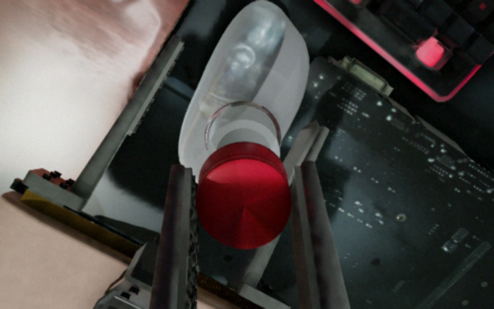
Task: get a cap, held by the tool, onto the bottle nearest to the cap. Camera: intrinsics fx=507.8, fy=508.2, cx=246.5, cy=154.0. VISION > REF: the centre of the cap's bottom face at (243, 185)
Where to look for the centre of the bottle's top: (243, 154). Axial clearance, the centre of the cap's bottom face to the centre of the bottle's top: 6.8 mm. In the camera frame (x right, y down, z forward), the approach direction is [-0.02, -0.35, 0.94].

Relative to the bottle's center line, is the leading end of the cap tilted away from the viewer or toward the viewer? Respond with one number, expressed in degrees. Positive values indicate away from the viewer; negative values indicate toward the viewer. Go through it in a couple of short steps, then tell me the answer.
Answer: Leading end at (243, 185)
10 mm back along its center line: (244, 196)
If it were straight, that would be at (243, 197)
The difference has a component of 1.6 px toward the viewer
At about 2.86 px/mm, that's 1.6 / 2.86 = 0.6 mm
Its tail end leans asin(0.6 / 10) = 3° that way, so its leading end points away from the viewer
Final answer: 3

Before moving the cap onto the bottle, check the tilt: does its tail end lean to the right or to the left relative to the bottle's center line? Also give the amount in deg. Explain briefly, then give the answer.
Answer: Leading end at (243, 185)
10 mm back along its center line: (244, 196)
If it were straight, that would be at (243, 197)
The difference has a component of 0.1 px to the right
At about 3.14 px/mm, that's 0.1 / 3.14 = 0.0 mm
Its tail end leans asin(0.0 / 10) = 0° that way
Final answer: 0 deg

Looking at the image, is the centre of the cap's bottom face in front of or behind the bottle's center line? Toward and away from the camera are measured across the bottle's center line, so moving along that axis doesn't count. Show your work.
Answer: Leading end at (243, 185), bottle at (243, 154)
Gap along the axis ≈ 6.8 mm
Pushed straight on, it lands at (243, 177)
Its miss has a component of 22.4 px away from the viewer
Scale that way ≈ 2.68 px/mm
Offset = 22.4 / 2.68 = 8.4 mm
Final answer: behind

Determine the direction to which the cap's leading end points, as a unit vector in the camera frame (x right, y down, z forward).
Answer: [-0.02, -0.30, 0.95]

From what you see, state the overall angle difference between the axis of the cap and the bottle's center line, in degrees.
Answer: 3 deg
